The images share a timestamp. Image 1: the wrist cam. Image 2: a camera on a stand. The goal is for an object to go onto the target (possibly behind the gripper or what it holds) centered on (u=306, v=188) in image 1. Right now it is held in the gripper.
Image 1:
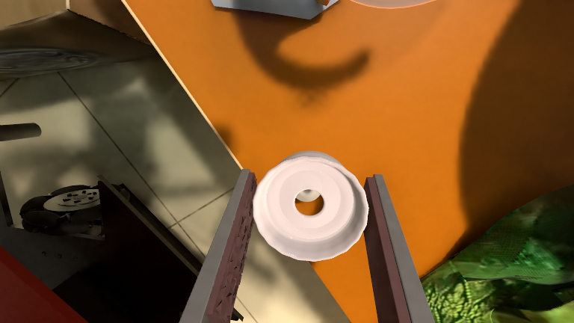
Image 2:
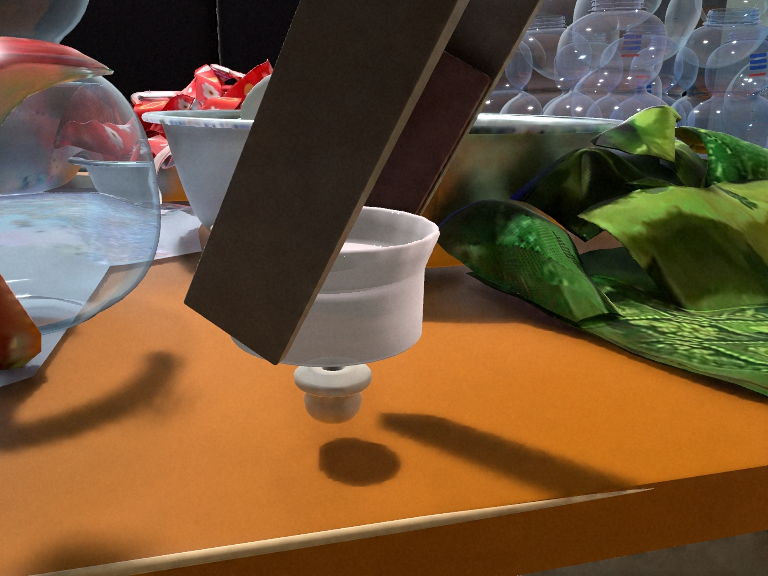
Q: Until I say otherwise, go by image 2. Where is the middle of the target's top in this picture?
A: (332, 365)
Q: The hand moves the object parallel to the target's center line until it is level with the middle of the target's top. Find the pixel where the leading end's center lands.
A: (327, 361)
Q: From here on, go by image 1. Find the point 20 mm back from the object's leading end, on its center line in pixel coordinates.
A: (308, 209)
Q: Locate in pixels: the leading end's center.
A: (309, 190)
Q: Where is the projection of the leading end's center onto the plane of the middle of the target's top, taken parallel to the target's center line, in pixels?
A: (309, 185)
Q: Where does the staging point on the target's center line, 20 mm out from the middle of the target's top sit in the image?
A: (305, 204)
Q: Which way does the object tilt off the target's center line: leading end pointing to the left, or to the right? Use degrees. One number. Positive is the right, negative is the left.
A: 0.9
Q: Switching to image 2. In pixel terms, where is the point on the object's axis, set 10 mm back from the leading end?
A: (326, 284)
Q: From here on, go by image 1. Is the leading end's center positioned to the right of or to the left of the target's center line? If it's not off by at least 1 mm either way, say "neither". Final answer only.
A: Right
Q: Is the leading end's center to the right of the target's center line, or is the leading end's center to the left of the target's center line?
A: Right
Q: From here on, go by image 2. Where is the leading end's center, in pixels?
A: (327, 328)
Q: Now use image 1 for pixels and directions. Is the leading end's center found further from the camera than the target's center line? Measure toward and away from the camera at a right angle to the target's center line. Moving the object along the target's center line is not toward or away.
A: No
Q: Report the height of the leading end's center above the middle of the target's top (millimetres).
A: 7.8 mm
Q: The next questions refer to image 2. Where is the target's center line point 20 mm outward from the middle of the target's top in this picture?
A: (331, 277)
